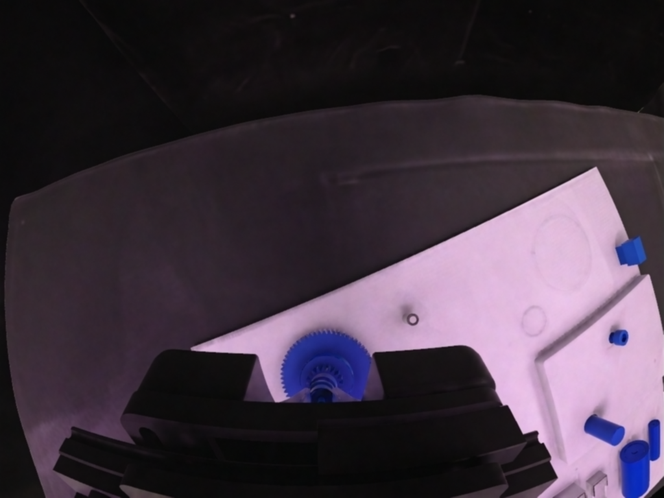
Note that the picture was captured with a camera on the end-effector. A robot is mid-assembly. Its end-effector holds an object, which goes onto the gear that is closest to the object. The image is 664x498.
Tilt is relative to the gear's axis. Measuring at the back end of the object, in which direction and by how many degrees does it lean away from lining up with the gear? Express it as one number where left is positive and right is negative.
-5°

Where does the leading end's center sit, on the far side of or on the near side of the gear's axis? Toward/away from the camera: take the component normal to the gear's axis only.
far side
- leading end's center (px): [321, 392]
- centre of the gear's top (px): [322, 390]
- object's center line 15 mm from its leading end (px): [321, 400]
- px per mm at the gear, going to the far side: 1.7
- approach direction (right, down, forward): [0.05, 0.17, 0.98]
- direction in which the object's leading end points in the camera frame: [-0.02, 0.16, 0.99]
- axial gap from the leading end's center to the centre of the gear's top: 1.4 mm
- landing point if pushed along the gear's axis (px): [321, 391]
